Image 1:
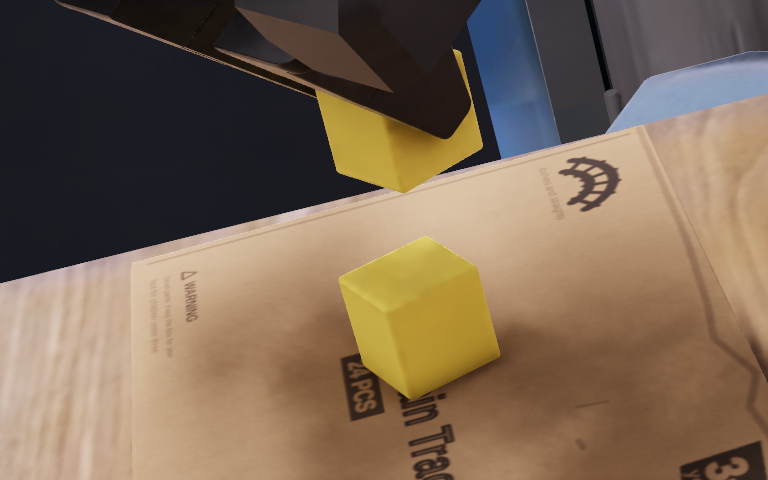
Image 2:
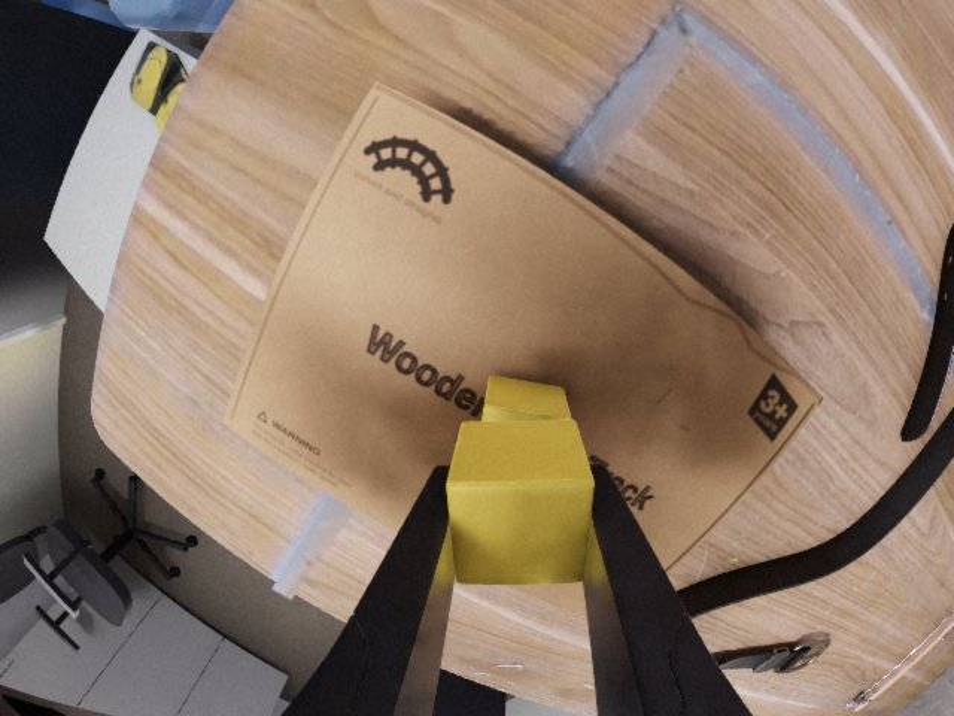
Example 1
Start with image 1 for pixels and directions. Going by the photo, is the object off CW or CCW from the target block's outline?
It's off 12° CCW.
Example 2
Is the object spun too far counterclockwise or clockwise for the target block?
Counterclockwise
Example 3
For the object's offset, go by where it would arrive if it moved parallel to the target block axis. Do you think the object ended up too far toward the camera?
No
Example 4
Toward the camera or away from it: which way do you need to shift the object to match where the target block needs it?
Toward
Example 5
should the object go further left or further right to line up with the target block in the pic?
further left
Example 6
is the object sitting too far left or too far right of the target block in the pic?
too far right
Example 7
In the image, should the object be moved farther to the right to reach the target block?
No
